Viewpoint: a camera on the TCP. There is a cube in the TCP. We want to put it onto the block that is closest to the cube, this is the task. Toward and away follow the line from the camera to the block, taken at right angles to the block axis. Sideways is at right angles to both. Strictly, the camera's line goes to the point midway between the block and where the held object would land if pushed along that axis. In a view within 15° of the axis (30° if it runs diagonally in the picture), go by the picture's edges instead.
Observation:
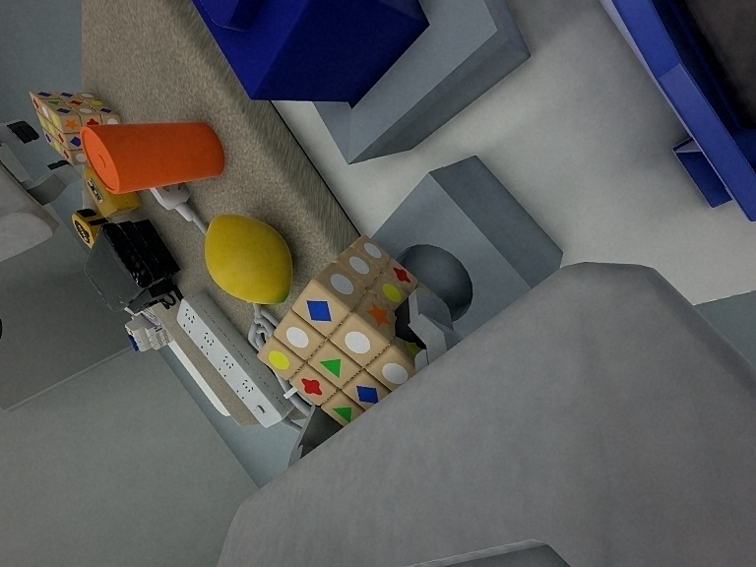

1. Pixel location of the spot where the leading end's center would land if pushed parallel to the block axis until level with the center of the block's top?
[396, 281]
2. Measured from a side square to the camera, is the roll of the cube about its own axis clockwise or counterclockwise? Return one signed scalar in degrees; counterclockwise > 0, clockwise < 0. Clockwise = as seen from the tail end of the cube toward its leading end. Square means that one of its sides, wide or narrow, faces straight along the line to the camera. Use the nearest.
-9
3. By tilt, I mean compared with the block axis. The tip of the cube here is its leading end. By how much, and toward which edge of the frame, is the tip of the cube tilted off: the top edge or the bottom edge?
10° toward the top edge
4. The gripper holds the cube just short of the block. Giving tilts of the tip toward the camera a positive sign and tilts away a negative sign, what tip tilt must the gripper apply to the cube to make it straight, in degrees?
+11°
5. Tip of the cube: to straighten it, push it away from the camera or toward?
Toward
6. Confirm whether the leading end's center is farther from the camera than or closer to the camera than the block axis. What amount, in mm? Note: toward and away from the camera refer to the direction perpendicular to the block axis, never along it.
Farther, 15.8 mm
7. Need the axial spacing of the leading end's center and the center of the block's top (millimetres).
25.2 mm
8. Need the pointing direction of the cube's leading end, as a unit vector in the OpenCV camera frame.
[0.30, -0.44, 0.85]
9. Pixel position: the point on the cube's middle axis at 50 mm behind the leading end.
[339, 355]
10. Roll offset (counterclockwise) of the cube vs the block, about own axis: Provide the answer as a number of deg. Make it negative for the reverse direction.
4
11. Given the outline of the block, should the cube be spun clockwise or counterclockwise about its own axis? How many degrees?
Clockwise, 4°
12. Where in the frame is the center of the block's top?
[428, 286]
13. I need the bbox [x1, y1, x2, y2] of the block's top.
[343, 171, 551, 368]
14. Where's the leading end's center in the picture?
[375, 300]
